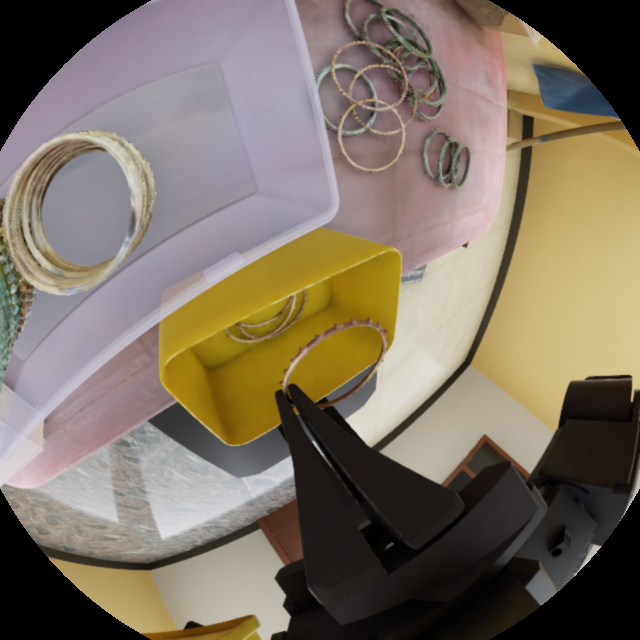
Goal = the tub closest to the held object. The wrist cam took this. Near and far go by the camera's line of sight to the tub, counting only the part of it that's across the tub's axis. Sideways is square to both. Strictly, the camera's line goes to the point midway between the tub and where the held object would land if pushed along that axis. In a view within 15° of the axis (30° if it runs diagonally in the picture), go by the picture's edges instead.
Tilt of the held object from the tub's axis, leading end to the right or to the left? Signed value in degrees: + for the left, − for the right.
-6
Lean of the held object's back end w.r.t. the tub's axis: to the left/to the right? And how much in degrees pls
left, 6°
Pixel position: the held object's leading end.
(337, 368)
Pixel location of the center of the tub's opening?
(310, 357)
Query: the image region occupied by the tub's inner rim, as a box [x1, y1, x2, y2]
[151, 243, 401, 448]
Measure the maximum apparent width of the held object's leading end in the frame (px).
124 px
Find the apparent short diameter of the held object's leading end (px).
68 px
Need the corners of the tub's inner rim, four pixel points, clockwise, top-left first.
(151, 367), (401, 243), (391, 348), (233, 448)
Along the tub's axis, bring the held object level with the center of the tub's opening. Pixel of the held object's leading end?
(319, 349)
